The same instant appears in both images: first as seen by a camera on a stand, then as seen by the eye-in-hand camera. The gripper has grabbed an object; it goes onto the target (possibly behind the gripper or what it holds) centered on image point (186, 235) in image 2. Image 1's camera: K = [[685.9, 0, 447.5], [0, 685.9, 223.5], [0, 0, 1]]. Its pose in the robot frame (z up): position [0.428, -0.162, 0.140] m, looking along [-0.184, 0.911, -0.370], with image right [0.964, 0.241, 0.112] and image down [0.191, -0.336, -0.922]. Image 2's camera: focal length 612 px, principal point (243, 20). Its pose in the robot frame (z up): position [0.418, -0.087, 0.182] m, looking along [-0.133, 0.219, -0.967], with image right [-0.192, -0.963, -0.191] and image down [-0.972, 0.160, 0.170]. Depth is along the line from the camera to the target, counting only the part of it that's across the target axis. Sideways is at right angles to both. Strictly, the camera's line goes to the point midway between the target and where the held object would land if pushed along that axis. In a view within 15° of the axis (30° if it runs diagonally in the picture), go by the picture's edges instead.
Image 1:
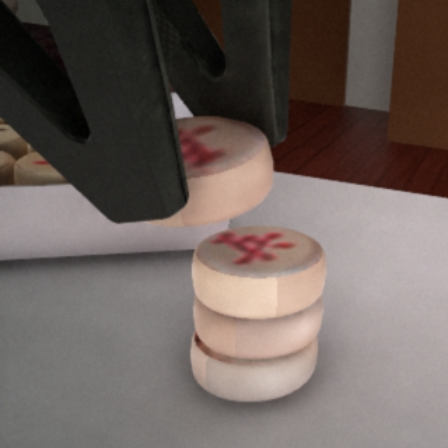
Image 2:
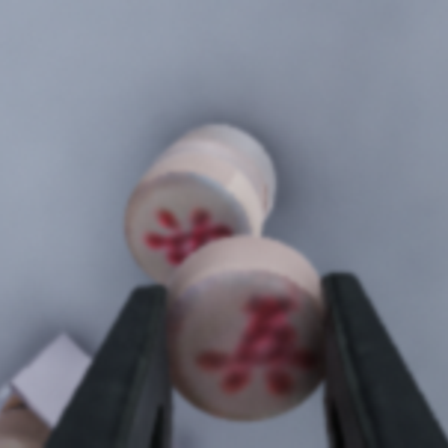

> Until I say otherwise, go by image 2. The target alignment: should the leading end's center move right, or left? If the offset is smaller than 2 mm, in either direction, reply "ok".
left

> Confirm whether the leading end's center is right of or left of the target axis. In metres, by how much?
right, 0.0141 m

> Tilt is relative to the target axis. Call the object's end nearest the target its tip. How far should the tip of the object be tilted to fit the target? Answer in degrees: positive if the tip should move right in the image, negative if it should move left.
+10.5°

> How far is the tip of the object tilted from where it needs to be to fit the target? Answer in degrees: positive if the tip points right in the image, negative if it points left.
-10.5°
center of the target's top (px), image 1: (260, 247)
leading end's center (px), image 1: (199, 193)
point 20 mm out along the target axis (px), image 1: (262, 153)
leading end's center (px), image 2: (245, 306)
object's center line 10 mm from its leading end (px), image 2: (246, 350)
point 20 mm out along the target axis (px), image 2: (150, 300)
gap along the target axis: 0.0152 m
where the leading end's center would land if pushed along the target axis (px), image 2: (261, 255)
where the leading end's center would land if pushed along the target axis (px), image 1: (201, 268)

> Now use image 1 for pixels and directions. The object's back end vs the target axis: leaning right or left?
left

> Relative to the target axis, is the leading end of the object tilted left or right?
right
